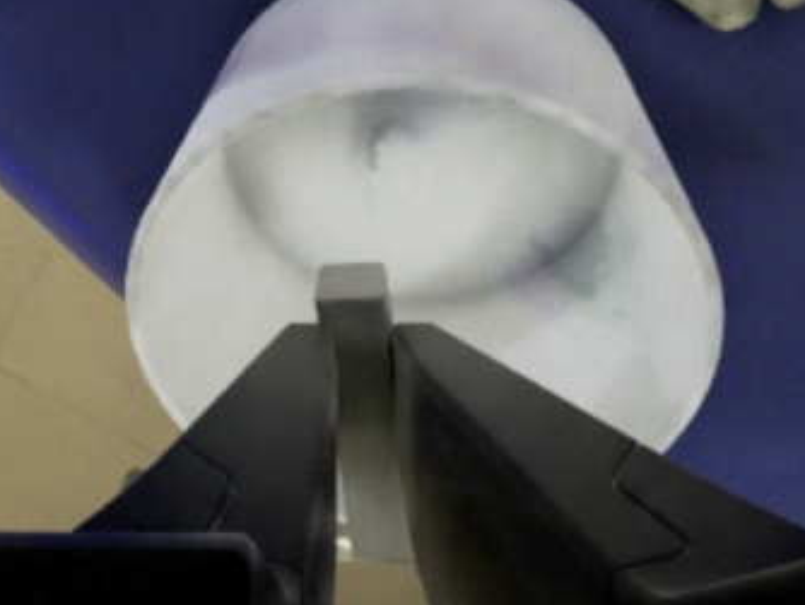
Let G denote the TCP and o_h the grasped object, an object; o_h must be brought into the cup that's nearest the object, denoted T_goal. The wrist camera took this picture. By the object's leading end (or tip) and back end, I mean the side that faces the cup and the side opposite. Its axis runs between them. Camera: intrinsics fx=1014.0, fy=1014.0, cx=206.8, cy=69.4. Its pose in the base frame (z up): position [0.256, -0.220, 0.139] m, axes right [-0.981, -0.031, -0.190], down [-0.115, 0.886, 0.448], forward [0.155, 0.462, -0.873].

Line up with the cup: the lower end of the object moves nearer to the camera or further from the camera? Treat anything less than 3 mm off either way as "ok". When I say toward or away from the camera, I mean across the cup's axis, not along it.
ok

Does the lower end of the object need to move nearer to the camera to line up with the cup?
yes

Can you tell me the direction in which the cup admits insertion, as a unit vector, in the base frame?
[0.00, 0.00, -1.00]

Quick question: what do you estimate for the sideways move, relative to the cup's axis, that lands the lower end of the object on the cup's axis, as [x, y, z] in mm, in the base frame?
[-3.5, -1.3, 0.0]

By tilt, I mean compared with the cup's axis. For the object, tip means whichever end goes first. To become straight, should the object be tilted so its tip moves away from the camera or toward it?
It should be tilted so its tip moves toward the camera.

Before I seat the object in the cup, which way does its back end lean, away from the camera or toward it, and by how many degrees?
Toward the camera, by 6 degrees.

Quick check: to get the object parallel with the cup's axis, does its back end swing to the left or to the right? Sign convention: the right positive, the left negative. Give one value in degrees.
0

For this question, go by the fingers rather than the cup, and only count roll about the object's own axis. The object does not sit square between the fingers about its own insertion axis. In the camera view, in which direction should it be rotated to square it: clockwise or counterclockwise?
Clockwise

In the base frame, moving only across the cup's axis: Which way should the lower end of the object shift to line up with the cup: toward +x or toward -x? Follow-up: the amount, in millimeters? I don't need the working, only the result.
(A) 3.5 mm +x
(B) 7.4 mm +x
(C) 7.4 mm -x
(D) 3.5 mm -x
D
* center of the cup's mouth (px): (404, 334)
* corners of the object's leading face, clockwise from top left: (318, 262), (386, 259), (416, 513), (354, 512)
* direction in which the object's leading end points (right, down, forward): [0.19, -0.35, 0.92]
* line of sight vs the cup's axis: 41°
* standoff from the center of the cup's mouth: 8.8 mm
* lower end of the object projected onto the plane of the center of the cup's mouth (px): (373, 338)
